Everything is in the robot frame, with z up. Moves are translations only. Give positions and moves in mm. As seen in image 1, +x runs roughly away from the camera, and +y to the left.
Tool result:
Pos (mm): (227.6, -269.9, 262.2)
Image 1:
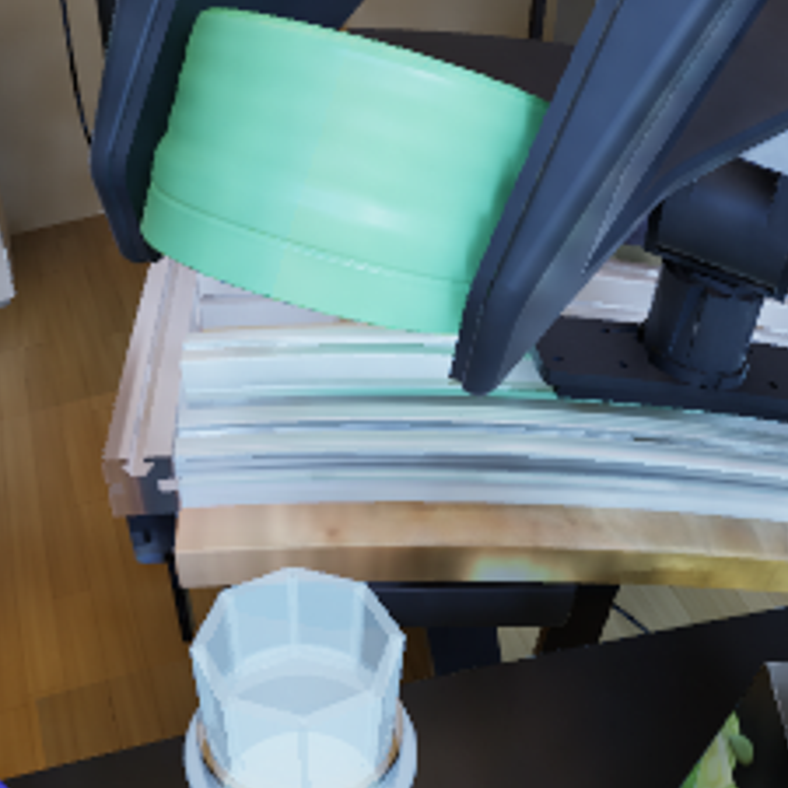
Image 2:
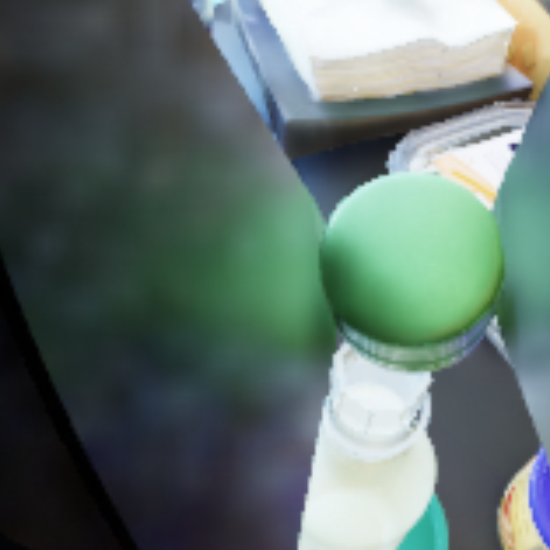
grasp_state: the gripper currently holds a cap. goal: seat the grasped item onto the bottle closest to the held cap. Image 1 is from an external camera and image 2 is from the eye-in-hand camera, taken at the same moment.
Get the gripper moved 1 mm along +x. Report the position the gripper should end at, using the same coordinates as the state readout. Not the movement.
(228.6, -269.9, 262.2)
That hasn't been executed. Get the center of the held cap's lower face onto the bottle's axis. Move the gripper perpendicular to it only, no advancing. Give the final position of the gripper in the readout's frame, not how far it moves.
(222.5, -267.4, 262.2)
